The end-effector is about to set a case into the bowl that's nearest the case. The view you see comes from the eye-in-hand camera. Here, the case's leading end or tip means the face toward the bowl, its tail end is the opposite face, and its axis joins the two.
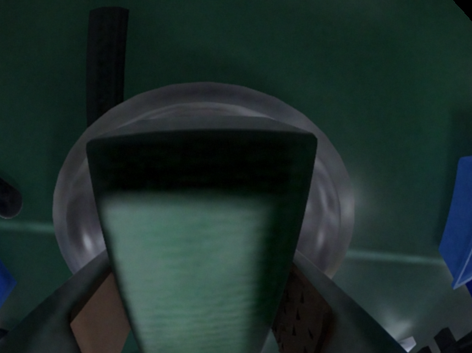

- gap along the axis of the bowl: 28.2 mm
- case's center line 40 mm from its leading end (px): (200, 317)
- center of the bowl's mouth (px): (202, 257)

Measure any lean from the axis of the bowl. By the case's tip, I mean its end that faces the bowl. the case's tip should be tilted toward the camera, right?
yes

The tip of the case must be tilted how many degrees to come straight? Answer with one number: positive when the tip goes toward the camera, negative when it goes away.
+4°
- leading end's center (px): (201, 242)

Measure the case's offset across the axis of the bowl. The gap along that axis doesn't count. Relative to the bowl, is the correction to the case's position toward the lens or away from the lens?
Away from the lens

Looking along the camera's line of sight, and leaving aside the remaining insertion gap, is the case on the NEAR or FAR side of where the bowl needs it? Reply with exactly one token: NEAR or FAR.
NEAR
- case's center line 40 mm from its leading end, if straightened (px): (200, 322)
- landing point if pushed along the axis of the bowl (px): (202, 209)
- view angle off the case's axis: 33 deg
